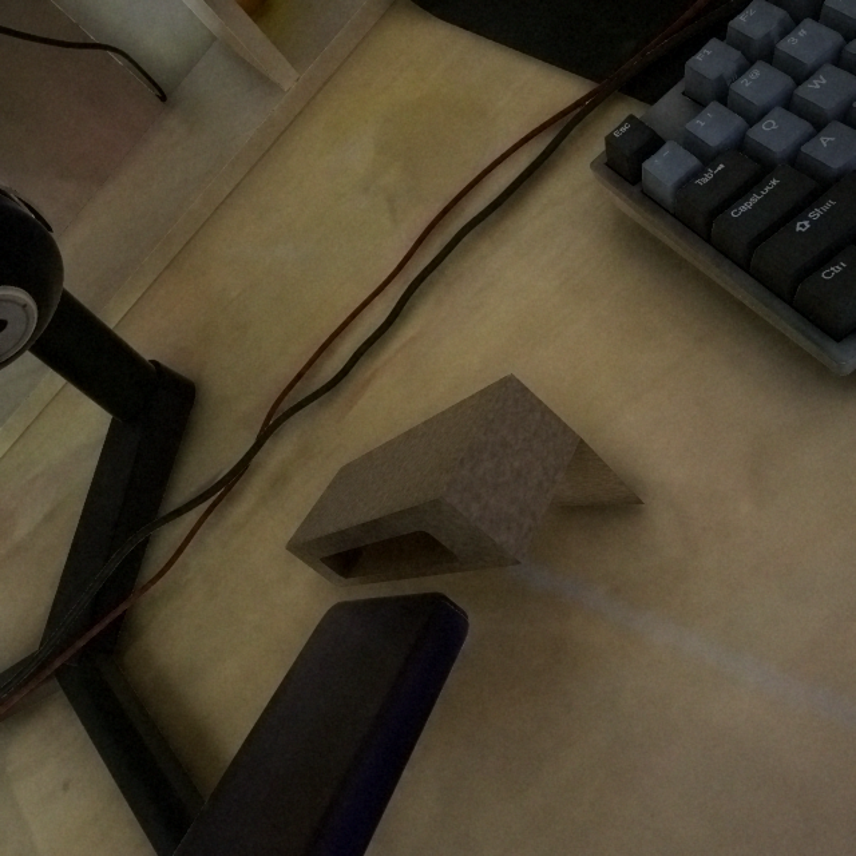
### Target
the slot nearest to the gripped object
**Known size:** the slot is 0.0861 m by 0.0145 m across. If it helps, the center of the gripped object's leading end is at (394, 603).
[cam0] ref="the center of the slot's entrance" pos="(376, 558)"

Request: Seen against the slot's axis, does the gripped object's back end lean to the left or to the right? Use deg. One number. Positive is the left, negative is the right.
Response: -0.5
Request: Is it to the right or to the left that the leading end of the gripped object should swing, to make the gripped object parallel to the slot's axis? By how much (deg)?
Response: 0.5 degrees right
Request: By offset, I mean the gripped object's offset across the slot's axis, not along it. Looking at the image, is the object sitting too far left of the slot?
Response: No
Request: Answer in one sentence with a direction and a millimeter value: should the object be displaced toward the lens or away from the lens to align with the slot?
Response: It should be displaced 2 mm toward the lens.
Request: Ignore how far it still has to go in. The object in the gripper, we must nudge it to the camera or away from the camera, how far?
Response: To the camera, 2 mm.
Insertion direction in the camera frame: [0.47, -0.73, 0.50]
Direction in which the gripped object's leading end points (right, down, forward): [0.46, -0.73, 0.51]
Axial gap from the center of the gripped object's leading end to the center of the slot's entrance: 9 mm
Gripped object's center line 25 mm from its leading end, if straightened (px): (352, 675)
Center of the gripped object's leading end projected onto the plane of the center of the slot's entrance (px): (407, 580)
